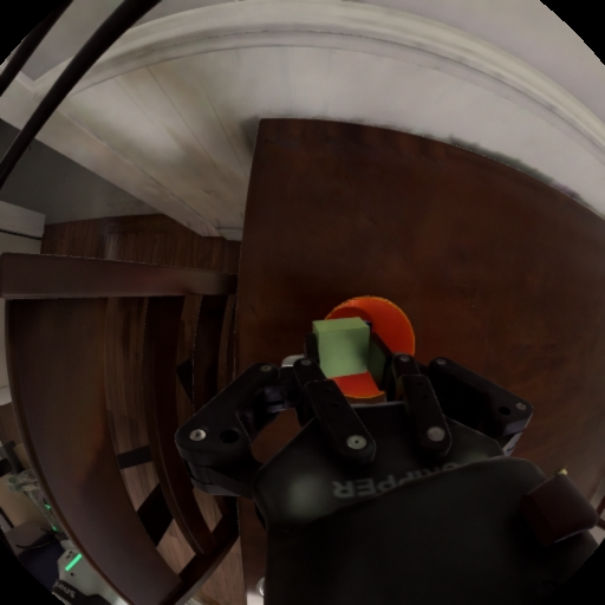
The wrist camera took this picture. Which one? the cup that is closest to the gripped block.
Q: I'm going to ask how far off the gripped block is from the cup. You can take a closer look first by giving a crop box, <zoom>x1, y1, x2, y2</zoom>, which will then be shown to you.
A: <zoom>200, 210, 500, 510</zoom>
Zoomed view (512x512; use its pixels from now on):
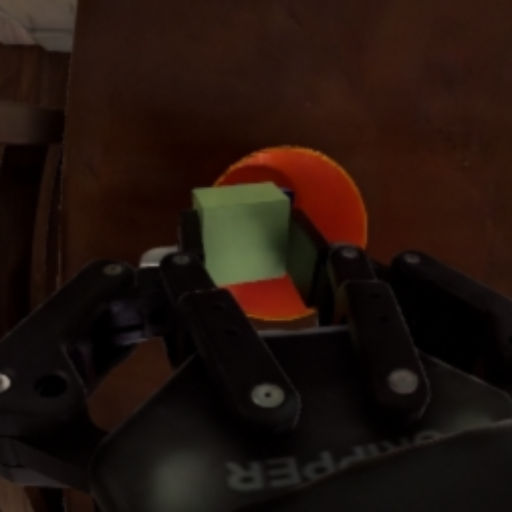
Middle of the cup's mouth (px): [285, 236]
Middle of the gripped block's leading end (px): [232, 223]
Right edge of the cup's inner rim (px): [364, 233]
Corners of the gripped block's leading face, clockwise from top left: [192, 188], [271, 181], [268, 254], [194, 263]
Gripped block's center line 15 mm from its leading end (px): [243, 239]
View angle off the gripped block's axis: 29°
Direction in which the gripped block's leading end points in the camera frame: [-0.15, -0.26, 0.95]
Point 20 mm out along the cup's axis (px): [296, 246]
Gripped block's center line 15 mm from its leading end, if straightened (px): [237, 230]
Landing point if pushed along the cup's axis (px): [229, 218]
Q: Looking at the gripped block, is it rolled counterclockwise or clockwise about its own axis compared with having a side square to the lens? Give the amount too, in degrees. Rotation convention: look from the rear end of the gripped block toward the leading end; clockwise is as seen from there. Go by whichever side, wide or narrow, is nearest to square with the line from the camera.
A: Clockwise, 31°
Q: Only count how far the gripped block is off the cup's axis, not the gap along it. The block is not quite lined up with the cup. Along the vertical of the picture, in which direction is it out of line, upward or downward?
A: Upward
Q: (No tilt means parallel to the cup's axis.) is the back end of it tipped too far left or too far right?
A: right
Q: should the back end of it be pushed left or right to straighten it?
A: left
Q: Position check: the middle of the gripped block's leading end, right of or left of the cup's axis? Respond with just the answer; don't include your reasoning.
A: Left
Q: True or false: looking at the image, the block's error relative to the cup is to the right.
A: False
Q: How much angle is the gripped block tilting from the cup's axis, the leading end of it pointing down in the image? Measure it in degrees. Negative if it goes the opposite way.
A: -14
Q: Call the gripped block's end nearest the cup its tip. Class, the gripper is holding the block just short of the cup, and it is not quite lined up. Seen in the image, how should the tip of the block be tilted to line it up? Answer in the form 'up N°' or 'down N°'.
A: down 14°
